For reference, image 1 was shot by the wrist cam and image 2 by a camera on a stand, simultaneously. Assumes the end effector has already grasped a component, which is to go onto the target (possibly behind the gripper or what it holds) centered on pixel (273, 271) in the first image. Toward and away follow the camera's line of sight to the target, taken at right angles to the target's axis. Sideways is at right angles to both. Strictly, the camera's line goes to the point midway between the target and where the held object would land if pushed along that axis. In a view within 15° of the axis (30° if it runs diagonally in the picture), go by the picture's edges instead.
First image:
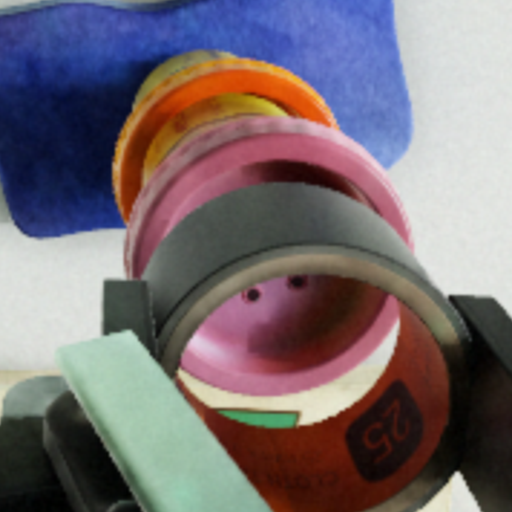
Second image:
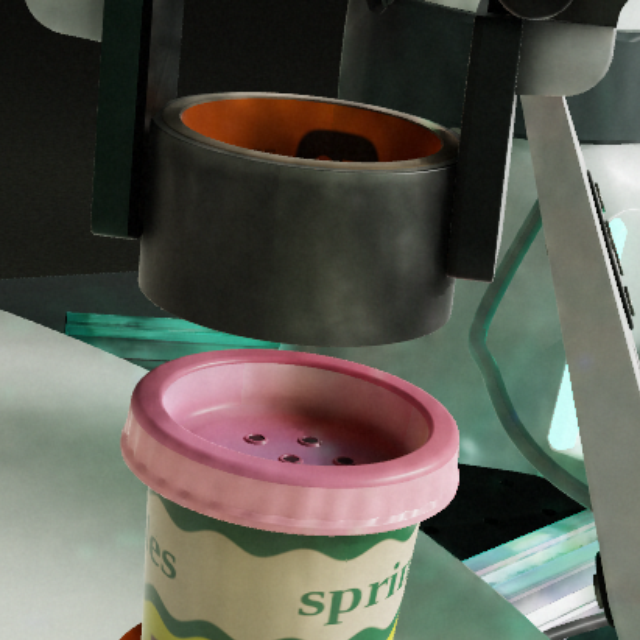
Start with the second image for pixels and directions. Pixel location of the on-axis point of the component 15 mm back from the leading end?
(305, 197)
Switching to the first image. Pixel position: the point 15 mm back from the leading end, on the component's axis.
(296, 364)
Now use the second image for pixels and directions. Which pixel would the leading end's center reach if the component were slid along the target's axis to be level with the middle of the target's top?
(282, 404)
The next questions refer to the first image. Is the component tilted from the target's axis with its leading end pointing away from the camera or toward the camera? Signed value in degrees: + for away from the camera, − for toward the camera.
0.9
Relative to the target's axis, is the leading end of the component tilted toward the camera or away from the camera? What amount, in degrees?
0.9° away
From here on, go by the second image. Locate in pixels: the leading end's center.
(295, 295)
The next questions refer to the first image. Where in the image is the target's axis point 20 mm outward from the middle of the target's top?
(296, 321)
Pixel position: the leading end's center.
(279, 320)
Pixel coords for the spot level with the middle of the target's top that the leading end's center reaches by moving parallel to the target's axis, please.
(260, 277)
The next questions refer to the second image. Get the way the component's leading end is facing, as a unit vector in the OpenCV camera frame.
[-0.12, 0.93, 0.34]
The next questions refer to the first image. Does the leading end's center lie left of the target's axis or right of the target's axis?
left
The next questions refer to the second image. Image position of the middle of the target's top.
(296, 404)
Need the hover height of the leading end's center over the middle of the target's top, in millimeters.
17
